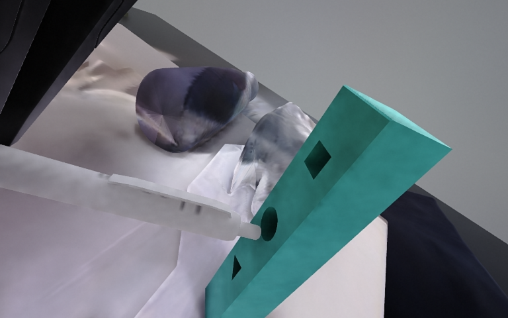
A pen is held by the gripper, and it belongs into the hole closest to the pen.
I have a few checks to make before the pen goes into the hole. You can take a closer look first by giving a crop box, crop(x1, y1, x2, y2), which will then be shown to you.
crop(150, 150, 300, 300)
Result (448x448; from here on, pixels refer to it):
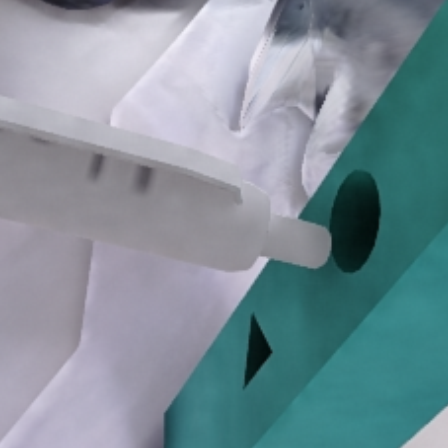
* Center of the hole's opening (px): (353, 219)
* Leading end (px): (324, 248)
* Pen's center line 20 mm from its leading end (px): (164, 207)
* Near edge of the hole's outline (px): (379, 223)
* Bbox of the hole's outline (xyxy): [329, 169, 380, 272]
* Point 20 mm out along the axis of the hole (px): (187, 190)
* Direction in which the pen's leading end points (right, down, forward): [0.89, 0.33, 0.30]
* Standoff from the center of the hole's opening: 0.7 mm
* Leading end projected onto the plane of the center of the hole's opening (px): (328, 249)

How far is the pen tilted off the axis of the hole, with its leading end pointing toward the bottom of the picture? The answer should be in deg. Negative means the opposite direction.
5

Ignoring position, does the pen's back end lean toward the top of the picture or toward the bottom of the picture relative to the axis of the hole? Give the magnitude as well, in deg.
5 degrees up

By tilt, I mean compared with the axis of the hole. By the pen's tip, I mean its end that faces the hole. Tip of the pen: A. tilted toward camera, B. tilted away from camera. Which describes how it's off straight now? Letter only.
A

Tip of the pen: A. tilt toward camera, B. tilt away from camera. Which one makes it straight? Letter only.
B

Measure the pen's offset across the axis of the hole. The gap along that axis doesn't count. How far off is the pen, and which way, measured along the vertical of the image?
3.7 mm toward the bottom

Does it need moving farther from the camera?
No.
